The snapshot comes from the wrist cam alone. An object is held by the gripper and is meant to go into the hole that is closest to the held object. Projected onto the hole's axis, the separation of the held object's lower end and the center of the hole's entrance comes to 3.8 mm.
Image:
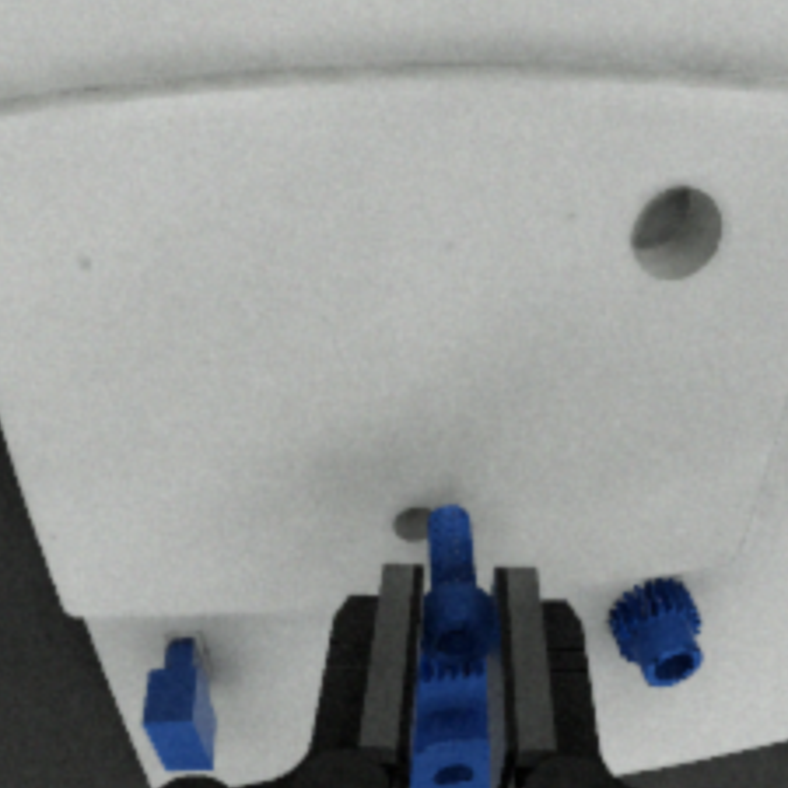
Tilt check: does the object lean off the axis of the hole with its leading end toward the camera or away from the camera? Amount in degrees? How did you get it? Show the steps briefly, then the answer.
If it were straight, the object would be seen about 42° from end-on
It's seen about 45° from end-on
Its back end leans 45 - 42 = 3° away from the camera, so its leading end points toward the camera
Answer: 3° toward

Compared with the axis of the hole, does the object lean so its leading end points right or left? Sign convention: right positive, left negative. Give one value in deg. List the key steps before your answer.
Leading end at (448, 520)
20 mm back along its center line: (454, 603)
If it were straight, that would be at (466, 597)
The difference has a component of 13.1 px left
At about 5.9 px/mm, that's 13.1 / 5.9 = 2.2 mm
Its back end leans asin(2.2 / 20) = 6° that way, so its leading end points right
Answer: 6

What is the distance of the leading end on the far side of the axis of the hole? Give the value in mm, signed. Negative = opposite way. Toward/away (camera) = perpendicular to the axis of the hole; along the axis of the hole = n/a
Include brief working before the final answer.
Leading end at (448, 520), hole at (416, 524)
Gap along the axis ≈ 3.8 mm
Pushed straight in, it lands at (445, 507)
Its miss has a component of 10.9 px toward the camera
Scale that way ≈ 3.87 px/mm
Offset = 10.9 / 3.87 = 2.8 mm
Answer: -2.8

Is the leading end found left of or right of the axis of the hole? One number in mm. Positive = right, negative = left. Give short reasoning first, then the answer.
Leading end at (448, 520), hole at (416, 524)
Gap along the axis ≈ 3.8 mm
Pushed straight in, it lands at (445, 507)
Its miss has a component of 32.2 px right
Scale that way ≈ 5.21 px/mm
Offset = 32.2 / 5.21 = 6.2 mm
Answer: 6.2

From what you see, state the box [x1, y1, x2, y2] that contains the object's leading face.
[427, 504, 470, 535]

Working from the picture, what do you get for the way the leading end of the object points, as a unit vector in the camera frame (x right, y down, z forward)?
[0.04, -0.60, 0.80]
